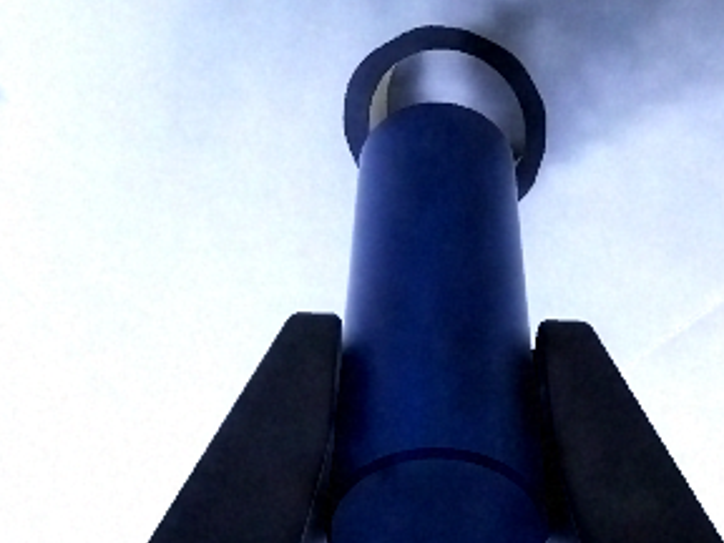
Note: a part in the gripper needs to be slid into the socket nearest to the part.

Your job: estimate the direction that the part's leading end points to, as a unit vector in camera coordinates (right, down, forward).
[0.01, -0.57, 0.82]

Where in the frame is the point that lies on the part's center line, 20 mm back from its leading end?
(435, 284)

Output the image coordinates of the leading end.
(436, 168)

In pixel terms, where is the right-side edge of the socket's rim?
(525, 134)

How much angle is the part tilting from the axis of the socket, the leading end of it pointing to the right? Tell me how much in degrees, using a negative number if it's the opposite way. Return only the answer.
-12

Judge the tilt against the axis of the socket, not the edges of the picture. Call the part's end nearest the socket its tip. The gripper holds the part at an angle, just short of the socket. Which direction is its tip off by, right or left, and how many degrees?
Left, 12 degrees

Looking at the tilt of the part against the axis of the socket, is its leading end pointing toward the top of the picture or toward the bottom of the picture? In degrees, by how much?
12 degrees up

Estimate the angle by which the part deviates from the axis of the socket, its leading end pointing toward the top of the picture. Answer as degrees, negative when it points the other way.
+12

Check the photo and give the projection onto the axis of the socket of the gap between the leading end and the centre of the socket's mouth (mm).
5

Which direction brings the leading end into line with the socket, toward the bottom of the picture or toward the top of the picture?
up

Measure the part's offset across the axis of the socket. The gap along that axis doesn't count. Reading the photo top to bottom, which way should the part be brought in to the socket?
Toward the top

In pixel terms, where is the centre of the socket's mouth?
(445, 129)

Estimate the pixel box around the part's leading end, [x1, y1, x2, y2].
[358, 99, 514, 232]

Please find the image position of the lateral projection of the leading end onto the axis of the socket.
(434, 143)

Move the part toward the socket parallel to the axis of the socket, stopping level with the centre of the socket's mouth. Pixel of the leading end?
(447, 152)
